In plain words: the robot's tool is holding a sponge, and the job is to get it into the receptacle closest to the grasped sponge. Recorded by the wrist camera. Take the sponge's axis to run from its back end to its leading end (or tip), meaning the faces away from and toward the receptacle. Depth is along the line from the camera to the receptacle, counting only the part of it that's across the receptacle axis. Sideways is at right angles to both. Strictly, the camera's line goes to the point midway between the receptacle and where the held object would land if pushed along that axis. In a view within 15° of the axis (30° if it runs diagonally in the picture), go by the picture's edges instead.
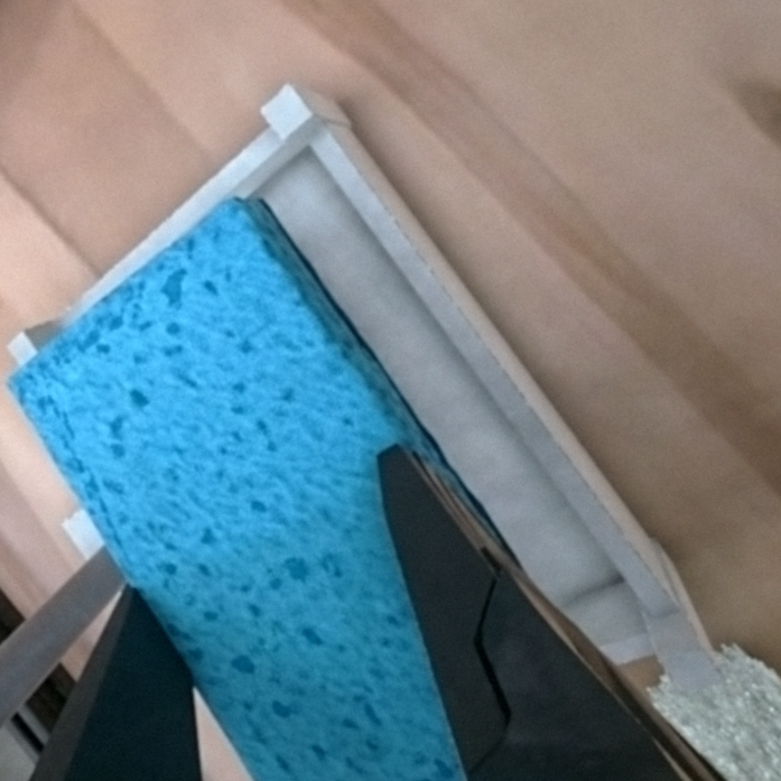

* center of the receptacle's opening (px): (316, 465)
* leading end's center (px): (288, 498)
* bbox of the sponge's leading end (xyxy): [50, 187, 603, 774]
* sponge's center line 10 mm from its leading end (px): (271, 521)
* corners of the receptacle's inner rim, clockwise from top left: (55, 341), (299, 127), (664, 628), (329, 731)
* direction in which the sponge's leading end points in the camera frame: [0.35, -0.14, 0.93]
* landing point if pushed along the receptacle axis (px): (319, 446)
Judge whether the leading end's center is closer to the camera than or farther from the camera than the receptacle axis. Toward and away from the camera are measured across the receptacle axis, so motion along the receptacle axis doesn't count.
closer
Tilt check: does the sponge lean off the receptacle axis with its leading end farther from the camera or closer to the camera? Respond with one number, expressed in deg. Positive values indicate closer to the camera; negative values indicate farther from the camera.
-5
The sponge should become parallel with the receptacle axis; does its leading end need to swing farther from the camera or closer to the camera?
closer
